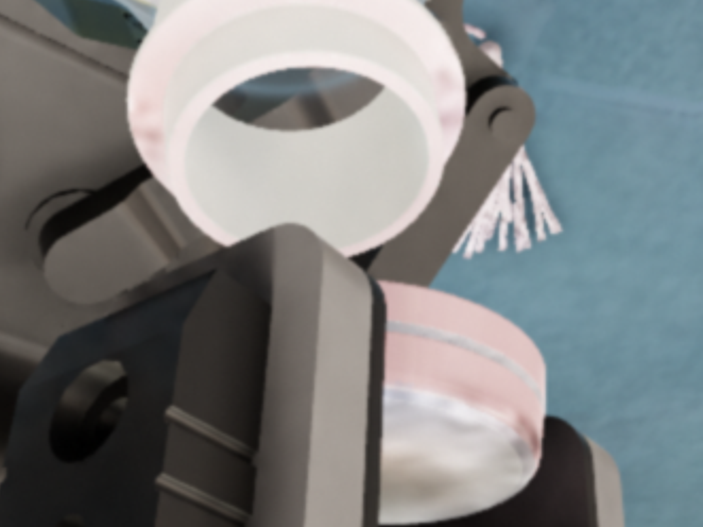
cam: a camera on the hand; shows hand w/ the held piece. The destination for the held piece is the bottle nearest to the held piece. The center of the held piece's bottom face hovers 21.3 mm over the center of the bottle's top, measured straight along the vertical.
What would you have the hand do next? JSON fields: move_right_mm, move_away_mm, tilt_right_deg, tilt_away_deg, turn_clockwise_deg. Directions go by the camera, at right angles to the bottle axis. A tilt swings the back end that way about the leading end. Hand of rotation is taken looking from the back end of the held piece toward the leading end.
{"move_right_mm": -2.6, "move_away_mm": -3.8, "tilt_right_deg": 12, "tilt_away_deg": -11, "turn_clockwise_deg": 0}
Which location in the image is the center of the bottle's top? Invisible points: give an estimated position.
(309, 168)
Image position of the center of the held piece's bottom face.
(373, 370)
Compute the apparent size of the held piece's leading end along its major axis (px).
350 px
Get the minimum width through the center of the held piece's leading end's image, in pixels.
163 px
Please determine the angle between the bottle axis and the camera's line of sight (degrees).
41.2 degrees
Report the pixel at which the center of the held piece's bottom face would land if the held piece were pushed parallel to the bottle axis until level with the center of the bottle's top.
(343, 194)
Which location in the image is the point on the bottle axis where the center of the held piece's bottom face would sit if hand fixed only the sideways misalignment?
(335, 346)
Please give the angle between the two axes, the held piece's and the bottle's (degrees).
16.3 degrees
